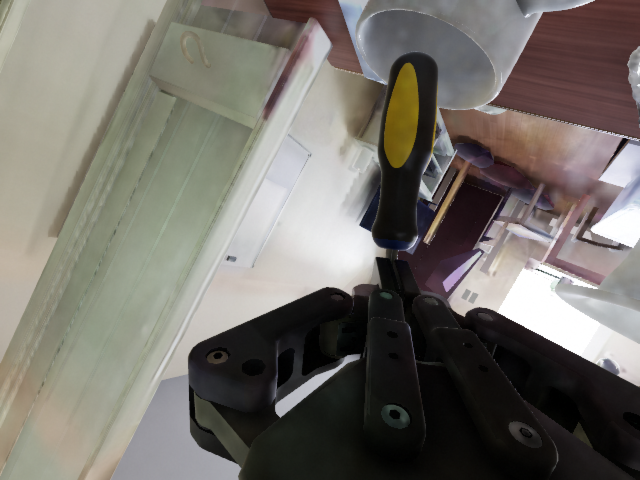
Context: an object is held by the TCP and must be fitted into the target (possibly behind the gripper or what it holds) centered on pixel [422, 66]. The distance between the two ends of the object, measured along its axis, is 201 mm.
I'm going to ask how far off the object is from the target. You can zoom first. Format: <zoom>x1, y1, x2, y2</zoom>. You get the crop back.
<zoom>240, 0, 530, 290</zoom>
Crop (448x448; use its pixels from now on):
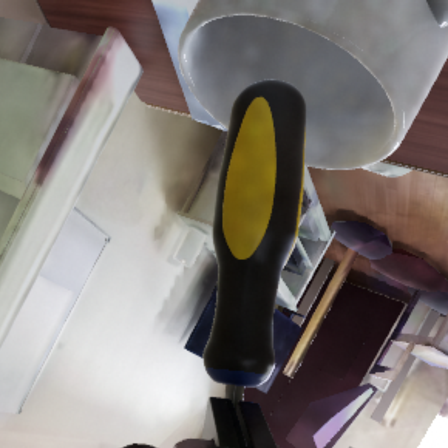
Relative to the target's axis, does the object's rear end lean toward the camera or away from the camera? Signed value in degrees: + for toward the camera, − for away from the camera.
5
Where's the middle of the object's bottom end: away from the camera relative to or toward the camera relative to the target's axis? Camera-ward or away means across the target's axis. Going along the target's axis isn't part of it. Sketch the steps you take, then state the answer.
Leading end at (270, 91), target at (282, 102)
Gap along the axis ≈ 2.2 mm
Pushed straight in, it lands at (273, 85)
Its miss has a component of 11.9 px toward the camera
Scale that way ≈ 1.62 px/mm
Offset = 11.9 / 1.62 = 7.3 mm
Final answer: toward
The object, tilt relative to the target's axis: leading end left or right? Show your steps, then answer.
Leading end at (270, 91)
50 mm back along its center line: (252, 239)
If it were straight, that would be at (199, 226)
The difference has a component of 52.7 px right
At about 2.98 px/mm, that's 52.7 / 2.98 = 17.7 mm
Its rear end leans asin(17.7 / 50) = 21° that way, so its leading end points left
Final answer: left
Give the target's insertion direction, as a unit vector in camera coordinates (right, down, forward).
[0.46, -0.88, -0.07]
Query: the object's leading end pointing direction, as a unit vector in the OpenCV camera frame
[0.12, -0.99, 0.02]
